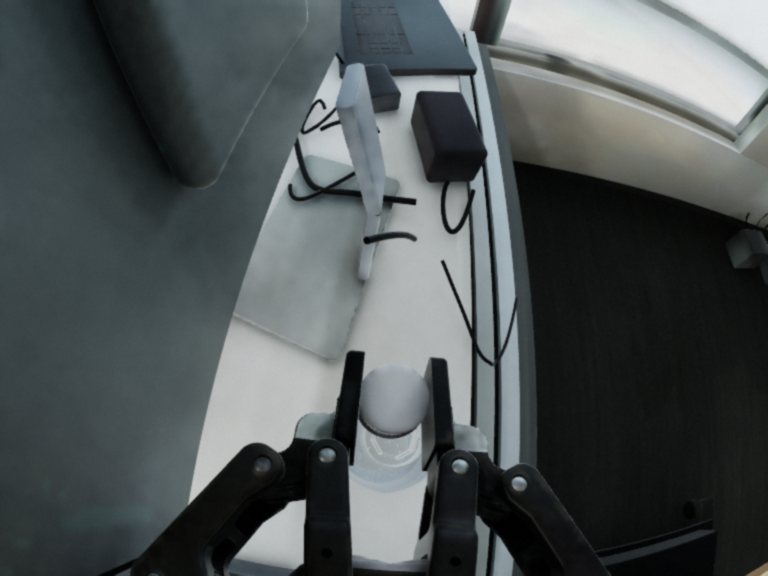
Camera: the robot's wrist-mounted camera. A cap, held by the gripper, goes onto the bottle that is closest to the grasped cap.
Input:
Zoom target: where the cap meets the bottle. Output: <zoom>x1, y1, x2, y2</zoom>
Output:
<zoom>290, 330, 460, 500</zoom>
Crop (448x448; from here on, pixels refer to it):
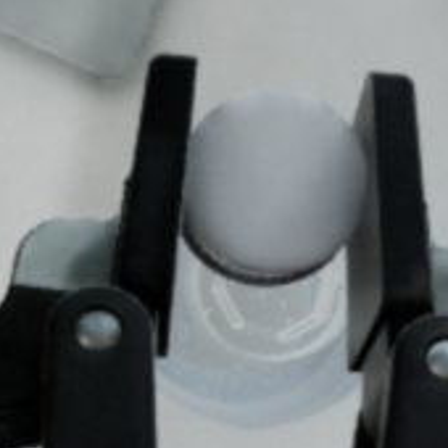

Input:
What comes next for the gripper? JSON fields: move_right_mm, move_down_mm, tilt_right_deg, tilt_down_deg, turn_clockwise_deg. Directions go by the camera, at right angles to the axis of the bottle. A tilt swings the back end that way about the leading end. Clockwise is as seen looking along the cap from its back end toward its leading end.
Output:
{"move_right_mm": 4.5, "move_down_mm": 12.1, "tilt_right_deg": 0, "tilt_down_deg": 1, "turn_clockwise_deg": 0}
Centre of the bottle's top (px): [278, 281]
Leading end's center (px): [264, 195]
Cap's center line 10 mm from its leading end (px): [271, 185]
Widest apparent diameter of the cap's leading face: 186 px
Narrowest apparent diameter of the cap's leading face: 180 px
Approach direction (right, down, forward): [-0.07, 0.41, 0.91]
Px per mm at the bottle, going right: 5.9
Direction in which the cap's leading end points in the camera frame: [-0.07, 0.42, 0.90]
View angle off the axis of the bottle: 6°

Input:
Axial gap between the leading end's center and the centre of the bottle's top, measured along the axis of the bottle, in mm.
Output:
Can't tell exactly from nearly end-on: roughly 12 to 30 mm. A look from the side would help.
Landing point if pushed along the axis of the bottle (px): [251, 212]
